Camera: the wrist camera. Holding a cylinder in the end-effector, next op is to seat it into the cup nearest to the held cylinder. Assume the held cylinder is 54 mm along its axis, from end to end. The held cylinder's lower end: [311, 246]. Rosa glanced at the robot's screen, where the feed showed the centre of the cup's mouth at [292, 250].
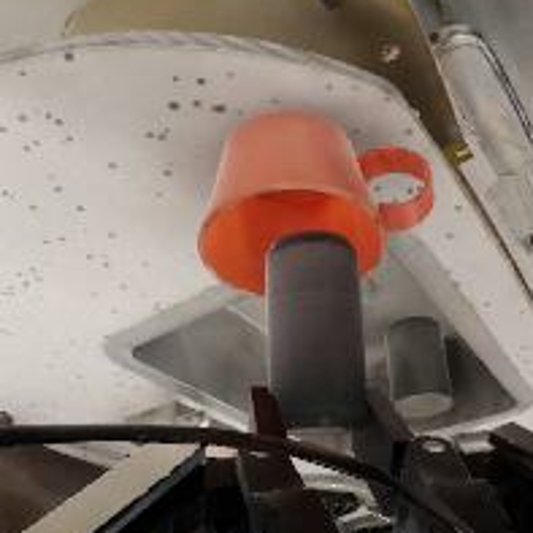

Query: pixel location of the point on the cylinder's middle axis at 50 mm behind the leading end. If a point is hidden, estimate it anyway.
[318, 417]
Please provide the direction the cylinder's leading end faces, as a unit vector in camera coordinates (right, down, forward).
[0.00, -0.98, 0.22]
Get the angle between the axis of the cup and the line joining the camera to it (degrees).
52°
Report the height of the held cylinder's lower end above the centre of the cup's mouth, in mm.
3.7 mm
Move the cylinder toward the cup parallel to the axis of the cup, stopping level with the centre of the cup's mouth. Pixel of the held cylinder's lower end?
[310, 237]
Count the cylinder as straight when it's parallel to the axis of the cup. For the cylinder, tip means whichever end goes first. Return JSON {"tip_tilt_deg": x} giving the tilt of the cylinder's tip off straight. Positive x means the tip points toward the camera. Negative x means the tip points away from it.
{"tip_tilt_deg": 15}
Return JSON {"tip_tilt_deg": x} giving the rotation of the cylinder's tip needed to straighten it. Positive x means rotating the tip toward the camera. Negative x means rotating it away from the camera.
{"tip_tilt_deg": -15}
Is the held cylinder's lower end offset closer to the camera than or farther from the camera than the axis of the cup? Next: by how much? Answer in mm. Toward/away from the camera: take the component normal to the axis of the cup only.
closer, 6.1 mm
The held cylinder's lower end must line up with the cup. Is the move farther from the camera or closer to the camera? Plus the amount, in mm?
farther, 6.1 mm
